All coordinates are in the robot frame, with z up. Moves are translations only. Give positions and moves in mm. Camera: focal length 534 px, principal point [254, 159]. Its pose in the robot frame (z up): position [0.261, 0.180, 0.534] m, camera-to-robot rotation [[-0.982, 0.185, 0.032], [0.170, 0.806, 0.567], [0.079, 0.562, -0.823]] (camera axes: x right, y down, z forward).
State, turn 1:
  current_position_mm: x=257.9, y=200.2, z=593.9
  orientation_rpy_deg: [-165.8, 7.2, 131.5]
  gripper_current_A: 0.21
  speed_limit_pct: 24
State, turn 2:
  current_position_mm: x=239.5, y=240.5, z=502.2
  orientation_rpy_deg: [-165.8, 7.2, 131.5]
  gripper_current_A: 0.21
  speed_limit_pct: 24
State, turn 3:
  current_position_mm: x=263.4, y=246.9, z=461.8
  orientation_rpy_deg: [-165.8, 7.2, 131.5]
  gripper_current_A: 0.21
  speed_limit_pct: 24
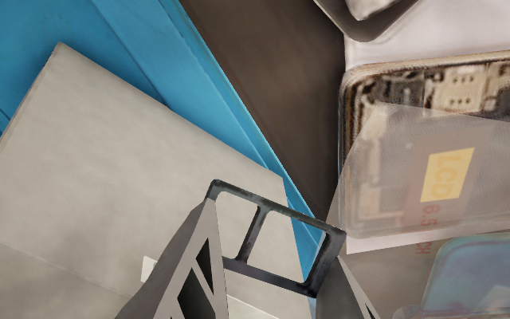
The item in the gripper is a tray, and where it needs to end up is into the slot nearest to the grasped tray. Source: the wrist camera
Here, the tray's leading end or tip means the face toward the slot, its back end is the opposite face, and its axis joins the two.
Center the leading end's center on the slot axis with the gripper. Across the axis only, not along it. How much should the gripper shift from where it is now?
x=-4.5, y=5.0, z=-10.3
